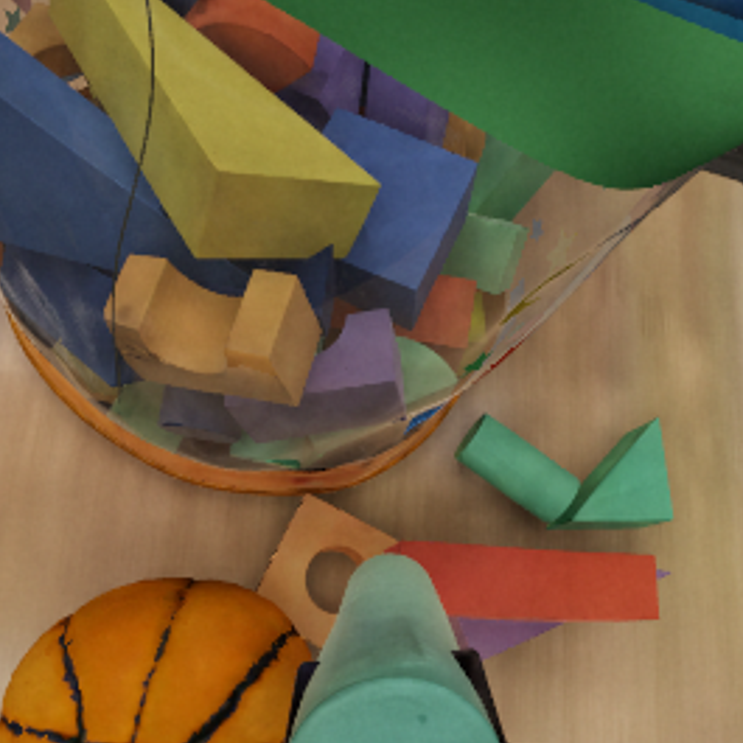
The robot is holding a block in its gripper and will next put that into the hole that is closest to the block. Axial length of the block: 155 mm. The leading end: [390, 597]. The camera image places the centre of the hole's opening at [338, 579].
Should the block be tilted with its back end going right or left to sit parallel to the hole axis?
Right

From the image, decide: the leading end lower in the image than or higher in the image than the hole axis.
Lower

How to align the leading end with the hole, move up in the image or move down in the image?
Up

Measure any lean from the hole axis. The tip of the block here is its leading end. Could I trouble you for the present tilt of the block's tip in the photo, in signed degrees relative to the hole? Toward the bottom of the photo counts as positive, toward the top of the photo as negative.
-15°

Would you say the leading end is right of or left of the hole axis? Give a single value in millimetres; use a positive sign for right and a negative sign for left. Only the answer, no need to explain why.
4.5

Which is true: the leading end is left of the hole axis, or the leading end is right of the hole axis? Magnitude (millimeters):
Right, 4.5 mm

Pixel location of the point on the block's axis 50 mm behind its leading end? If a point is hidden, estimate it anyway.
[390, 626]

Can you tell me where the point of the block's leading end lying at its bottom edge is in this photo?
[390, 640]

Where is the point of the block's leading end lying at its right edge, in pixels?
[434, 600]

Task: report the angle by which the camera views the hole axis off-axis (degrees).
12°

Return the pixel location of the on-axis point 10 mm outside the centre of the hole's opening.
[341, 577]

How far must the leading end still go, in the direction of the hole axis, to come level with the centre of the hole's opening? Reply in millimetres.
Can't tell exactly when looking along the axis: probably 88 to 124 mm. A side view would help.

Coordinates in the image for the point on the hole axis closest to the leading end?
[380, 557]

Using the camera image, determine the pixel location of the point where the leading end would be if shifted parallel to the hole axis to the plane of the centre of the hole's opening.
[345, 608]
